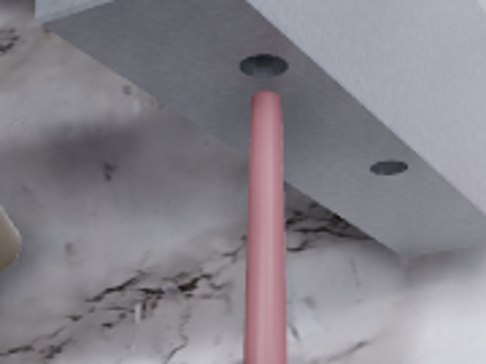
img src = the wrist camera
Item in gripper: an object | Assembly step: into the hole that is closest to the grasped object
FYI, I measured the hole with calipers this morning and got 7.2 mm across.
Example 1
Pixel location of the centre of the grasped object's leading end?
[266, 94]
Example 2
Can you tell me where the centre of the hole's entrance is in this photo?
[263, 66]
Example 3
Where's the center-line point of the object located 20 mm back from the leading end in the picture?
[265, 220]
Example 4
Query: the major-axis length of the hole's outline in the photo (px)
49
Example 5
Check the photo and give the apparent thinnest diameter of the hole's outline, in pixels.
23
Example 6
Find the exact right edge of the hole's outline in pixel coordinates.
[288, 66]
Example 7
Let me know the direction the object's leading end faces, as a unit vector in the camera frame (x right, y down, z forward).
[-0.01, -0.98, 0.18]
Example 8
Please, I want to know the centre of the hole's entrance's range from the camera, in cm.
15.7 cm
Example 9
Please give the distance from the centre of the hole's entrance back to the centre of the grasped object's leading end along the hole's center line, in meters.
0.0015
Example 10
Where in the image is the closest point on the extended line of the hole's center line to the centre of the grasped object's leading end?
[263, 75]
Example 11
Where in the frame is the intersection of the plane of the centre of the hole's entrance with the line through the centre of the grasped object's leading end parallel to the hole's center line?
[266, 85]
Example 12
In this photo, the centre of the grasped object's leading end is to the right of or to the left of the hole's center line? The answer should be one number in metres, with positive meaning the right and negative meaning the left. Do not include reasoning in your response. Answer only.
0.0003
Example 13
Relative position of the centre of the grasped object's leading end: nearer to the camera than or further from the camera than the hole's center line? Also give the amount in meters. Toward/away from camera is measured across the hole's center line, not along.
0.0063 m further
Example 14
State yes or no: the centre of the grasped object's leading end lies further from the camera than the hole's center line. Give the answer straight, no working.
Yes
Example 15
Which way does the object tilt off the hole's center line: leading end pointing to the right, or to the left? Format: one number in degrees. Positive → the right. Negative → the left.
1
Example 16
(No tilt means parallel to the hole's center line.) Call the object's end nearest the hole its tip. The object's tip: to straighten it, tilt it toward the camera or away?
Away, by 4°.
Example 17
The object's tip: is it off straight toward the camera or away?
Toward, by 4°.
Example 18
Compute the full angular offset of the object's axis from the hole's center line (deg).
4
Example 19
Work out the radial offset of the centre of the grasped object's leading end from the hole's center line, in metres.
0.0063
